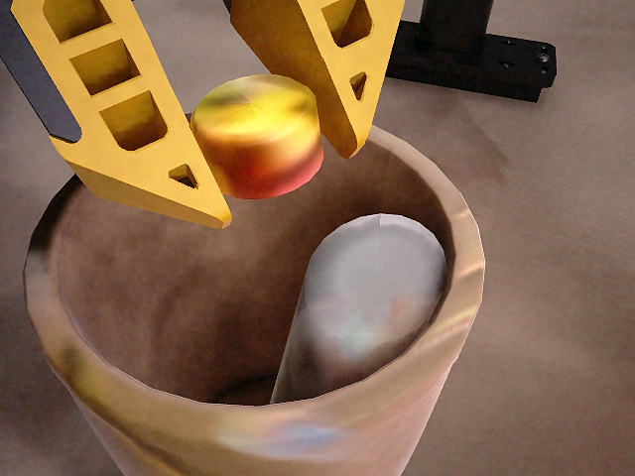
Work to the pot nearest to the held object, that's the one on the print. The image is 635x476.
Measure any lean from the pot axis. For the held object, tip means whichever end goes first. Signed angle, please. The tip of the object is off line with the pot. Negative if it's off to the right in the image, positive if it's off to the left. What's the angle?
-8°
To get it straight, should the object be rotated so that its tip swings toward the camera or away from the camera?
Away from the camera
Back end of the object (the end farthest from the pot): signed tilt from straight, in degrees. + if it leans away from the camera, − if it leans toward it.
2°
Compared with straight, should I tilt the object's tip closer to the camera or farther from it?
Farther from the camera.
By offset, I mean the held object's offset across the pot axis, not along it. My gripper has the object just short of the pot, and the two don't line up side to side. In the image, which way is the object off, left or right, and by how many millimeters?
Right, 2 mm
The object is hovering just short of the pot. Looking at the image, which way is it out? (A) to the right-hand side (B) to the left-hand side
A
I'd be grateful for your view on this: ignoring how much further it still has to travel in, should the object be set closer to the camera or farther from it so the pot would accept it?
closer
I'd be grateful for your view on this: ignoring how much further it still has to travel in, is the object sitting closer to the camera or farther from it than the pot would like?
farther
